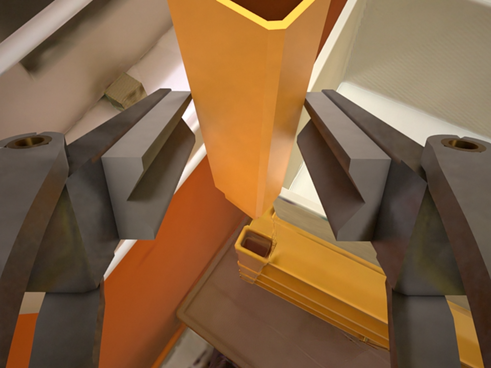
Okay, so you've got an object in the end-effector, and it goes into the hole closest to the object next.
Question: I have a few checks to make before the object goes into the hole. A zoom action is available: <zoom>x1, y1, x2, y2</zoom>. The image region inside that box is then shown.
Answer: <zoom>120, 80, 330, 290</zoom>
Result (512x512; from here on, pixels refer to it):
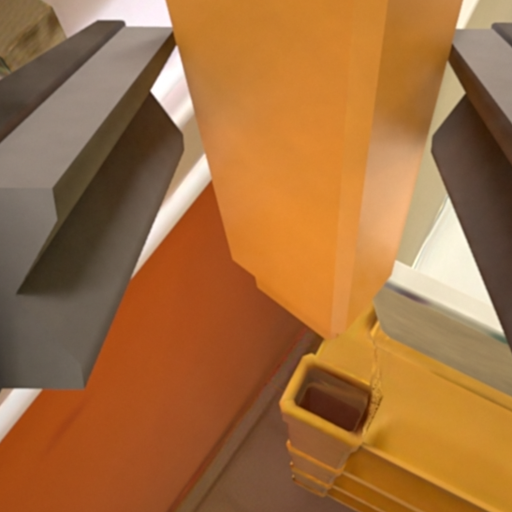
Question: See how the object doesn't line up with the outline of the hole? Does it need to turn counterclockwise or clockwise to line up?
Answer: counterclockwise
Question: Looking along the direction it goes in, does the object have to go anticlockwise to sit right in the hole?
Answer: Yes
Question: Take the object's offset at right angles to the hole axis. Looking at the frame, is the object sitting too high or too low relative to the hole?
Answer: Too high
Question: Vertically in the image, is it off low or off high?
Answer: High
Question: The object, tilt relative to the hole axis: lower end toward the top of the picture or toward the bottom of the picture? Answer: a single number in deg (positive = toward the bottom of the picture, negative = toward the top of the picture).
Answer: 3
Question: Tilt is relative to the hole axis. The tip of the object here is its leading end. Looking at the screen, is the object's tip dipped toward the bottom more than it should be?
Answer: Yes
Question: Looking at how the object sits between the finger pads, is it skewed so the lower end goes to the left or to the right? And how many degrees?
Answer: right, 1 deg
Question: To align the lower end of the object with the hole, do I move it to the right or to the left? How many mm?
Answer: right, 10.2 mm
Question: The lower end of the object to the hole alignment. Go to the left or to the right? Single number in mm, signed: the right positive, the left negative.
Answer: 10.2
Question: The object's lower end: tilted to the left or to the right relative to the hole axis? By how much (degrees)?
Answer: right, 1 deg
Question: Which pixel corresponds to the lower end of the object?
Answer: (310,289)
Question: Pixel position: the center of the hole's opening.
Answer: (331,399)
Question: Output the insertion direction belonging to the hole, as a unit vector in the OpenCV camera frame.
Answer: [-0.01, 0.34, 0.94]
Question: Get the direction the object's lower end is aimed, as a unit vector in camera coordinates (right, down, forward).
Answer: [0.01, 0.39, 0.92]
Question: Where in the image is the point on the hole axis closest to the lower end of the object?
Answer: (351,325)
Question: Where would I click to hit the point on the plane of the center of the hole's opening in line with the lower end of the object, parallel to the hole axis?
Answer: (305,376)
